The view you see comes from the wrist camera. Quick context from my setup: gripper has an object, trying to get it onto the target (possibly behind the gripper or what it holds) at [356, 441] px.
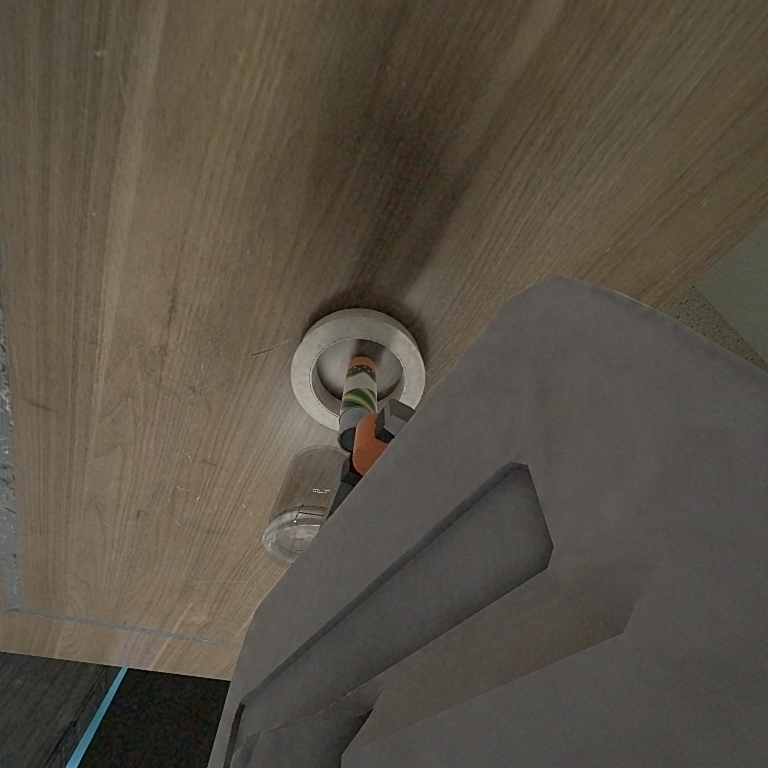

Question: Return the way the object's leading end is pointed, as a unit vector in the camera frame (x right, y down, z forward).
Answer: [0.00, -0.48, 0.88]

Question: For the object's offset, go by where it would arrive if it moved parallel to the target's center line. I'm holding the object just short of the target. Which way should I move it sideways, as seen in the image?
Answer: Left.

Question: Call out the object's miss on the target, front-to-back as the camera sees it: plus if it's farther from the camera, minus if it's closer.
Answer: -14.3 mm

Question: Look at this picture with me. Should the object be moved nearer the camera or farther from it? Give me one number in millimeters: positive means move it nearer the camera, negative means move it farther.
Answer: -14.3 mm

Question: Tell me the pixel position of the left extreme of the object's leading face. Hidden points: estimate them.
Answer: [356, 430]

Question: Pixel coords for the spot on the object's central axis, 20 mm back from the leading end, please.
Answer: [378, 455]

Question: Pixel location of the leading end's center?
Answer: [379, 431]

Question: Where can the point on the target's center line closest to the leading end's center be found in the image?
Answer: [356, 449]

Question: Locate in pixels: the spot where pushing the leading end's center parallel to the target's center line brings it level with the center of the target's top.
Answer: [378, 423]
